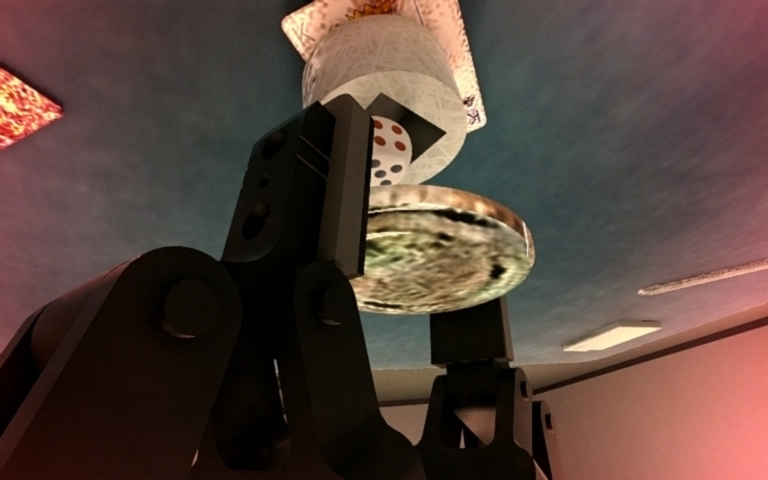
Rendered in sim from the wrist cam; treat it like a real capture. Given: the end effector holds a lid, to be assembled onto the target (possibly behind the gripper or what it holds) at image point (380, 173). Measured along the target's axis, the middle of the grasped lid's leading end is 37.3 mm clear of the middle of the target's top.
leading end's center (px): (404, 259)
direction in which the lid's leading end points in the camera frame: [0.03, -0.87, 0.50]
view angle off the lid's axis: 63°
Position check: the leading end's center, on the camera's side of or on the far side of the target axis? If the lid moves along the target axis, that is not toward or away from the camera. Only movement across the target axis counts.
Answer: camera's side
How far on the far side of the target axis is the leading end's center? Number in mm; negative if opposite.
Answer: -11.0
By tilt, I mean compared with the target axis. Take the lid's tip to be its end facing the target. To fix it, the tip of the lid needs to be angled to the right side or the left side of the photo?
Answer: It needs to be angled to the left side.
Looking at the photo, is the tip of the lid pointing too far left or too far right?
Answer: It's pointing too far right.
